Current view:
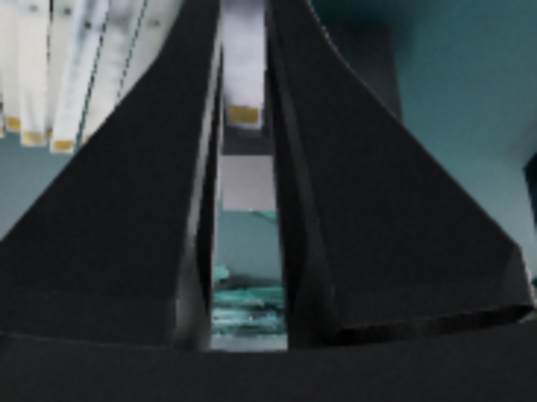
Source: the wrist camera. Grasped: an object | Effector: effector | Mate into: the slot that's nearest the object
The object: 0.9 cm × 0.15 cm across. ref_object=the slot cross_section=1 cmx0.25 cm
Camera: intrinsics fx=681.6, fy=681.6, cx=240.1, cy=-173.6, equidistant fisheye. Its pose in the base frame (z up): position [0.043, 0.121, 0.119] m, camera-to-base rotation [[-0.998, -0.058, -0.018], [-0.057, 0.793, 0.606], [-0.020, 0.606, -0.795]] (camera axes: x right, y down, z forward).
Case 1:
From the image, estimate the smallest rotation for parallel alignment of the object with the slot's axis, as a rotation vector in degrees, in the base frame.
[3, 0, 0]

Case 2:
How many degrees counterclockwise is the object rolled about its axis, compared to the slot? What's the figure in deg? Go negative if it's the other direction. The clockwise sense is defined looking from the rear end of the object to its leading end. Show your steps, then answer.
Across its leading end, its midline runs from (226,124) to (261,127)
Matched to the slot, that would run from (226,125) to (261,125)
So it's rolled about 5° clockwise
Answer: -5

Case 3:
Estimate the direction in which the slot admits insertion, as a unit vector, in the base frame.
[-0.06, 1.00, 0.00]

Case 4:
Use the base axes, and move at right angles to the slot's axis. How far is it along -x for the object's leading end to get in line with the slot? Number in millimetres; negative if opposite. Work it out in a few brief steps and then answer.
Move right ≈ 3.8 mm, along [-1.00, -0.06, 0.00]
Move farther from the camera ≈ -0.1 mm, along [0.00, 0.00, -1.00]
x: 3.8 × -1.0 + -0.1 × 0.0 = -3.8 mm
Answer: 3.8

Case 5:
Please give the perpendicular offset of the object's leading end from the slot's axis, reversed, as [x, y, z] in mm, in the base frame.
[-3.7, -0.2, 0.1]

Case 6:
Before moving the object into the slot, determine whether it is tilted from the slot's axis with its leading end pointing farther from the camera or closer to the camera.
farther

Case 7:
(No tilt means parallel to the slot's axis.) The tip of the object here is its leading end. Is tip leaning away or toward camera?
away
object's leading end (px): (243,125)
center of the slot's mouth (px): (258,132)
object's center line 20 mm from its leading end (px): (243,91)
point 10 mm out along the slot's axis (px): (258,115)
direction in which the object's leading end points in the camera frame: [0.00, 0.76, 0.65]
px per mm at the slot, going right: 3.8
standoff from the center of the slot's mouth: 3.8 mm
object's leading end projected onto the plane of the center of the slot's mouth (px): (243,132)
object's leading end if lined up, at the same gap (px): (258,126)
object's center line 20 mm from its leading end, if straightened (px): (243,87)
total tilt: 3°
